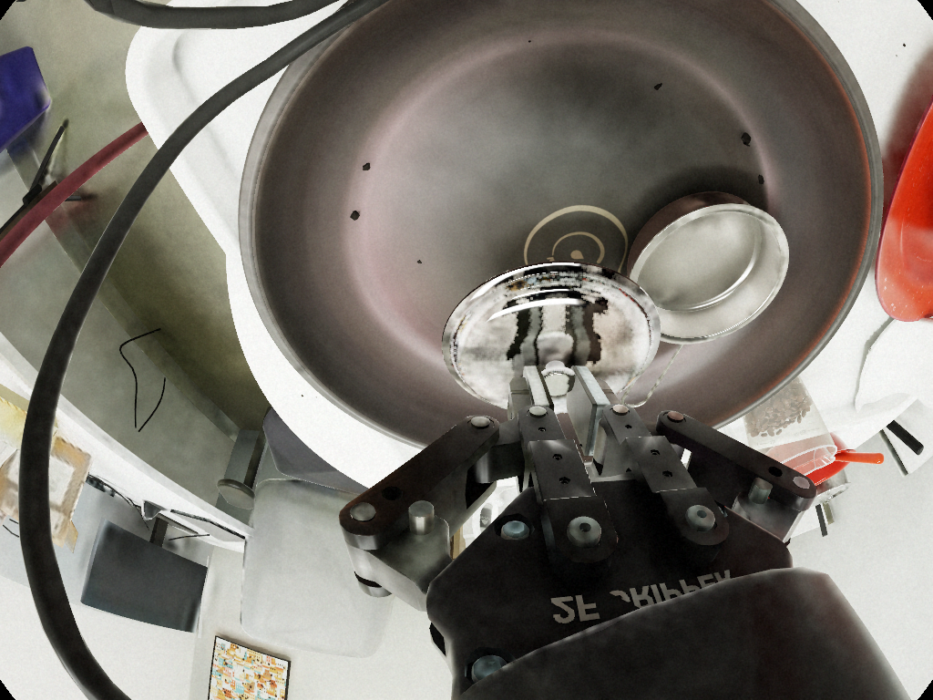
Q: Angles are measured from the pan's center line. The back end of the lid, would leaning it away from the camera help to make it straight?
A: Yes
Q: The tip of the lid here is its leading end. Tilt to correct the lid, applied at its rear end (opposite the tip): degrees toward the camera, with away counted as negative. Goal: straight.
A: -2°
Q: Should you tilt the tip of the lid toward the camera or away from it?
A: toward
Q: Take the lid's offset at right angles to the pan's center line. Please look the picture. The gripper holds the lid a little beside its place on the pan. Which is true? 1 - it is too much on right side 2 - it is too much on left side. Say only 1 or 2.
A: 2
